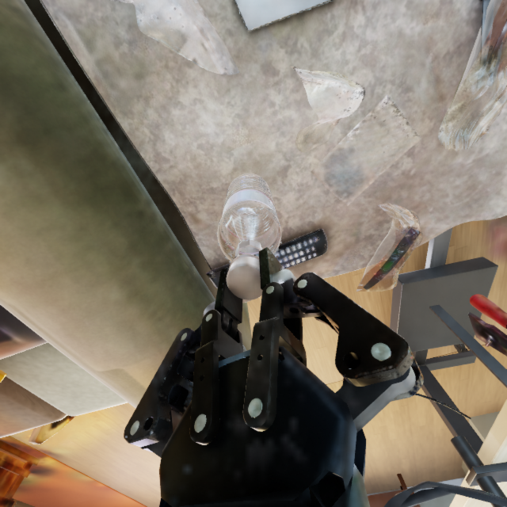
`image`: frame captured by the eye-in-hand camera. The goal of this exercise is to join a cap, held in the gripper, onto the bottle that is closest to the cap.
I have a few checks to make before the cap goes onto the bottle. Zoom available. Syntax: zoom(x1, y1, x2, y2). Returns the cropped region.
zoom(190, 200, 300, 310)
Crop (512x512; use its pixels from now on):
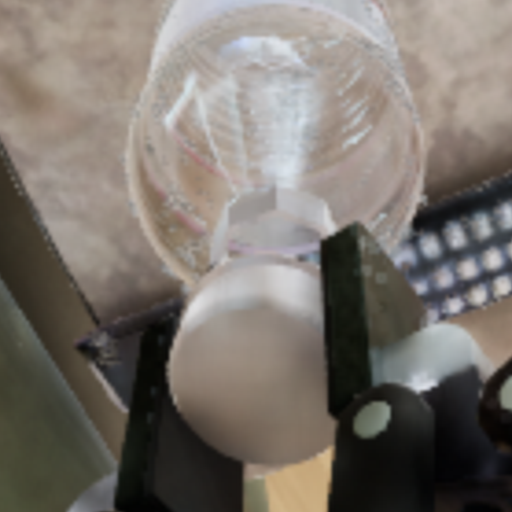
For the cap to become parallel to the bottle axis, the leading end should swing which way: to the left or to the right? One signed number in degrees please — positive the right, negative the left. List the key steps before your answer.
Leading end at (275, 340)
10 mm back along its center line: (261, 374)
If it were straight, that would be at (277, 379)
The difference has a component of 15.1 px to the left
At about 6.9 px/mm, that's 15.1 / 6.9 = 2.2 mm
Its tail end leans asin(2.2 / 10) = 13° that way, so its leading end points to the right
Answer: -13
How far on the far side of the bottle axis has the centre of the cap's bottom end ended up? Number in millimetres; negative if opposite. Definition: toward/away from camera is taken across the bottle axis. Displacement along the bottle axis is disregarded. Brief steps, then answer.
Leading end at (275, 340), bottle at (277, 268)
Gap along the axis ≈ 36.0 mm
Pushed straight on, it lands at (272, 225)
Its miss has a component of 43.0 px nearer to the camera
Scale that way ≈ 4.75 px/mm
Offset = 43.0 / 4.75 = 9.1 mm
Answer: -9.1
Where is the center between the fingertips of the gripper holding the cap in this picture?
(281, 315)
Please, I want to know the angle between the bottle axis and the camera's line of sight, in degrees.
31
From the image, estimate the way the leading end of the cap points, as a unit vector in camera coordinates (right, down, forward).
[0.19, -0.43, 0.88]
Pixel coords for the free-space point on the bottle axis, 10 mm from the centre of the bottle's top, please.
(278, 297)
